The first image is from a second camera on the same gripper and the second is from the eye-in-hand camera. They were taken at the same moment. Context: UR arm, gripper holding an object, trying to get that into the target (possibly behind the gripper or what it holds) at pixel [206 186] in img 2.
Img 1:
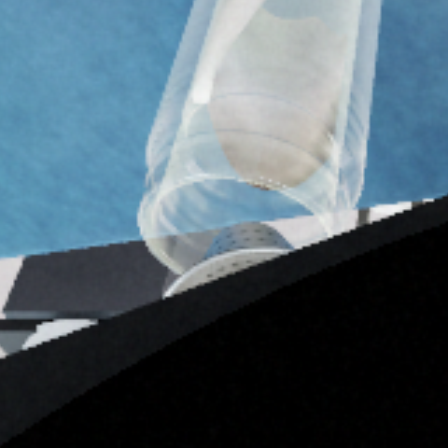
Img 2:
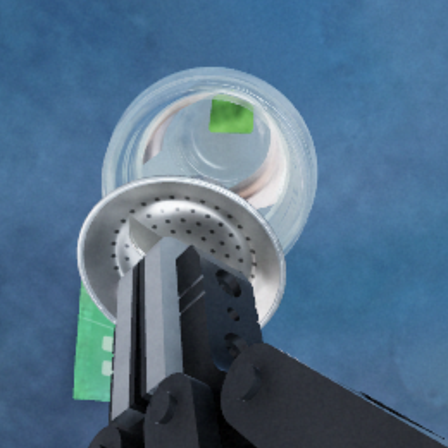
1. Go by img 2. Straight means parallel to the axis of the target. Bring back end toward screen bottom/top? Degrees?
Toward screen top, 19°

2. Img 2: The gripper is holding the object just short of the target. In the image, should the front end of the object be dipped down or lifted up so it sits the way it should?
down

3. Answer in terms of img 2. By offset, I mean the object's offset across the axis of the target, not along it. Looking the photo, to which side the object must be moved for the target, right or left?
Right

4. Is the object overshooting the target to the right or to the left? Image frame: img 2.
left

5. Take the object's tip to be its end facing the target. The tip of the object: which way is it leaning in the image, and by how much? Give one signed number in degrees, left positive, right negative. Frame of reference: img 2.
-6°

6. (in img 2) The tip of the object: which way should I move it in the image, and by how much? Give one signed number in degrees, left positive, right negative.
6°

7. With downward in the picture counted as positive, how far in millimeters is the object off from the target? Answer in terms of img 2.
+5 mm

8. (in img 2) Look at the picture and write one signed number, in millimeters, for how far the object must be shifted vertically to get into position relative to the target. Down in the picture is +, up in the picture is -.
-5 mm
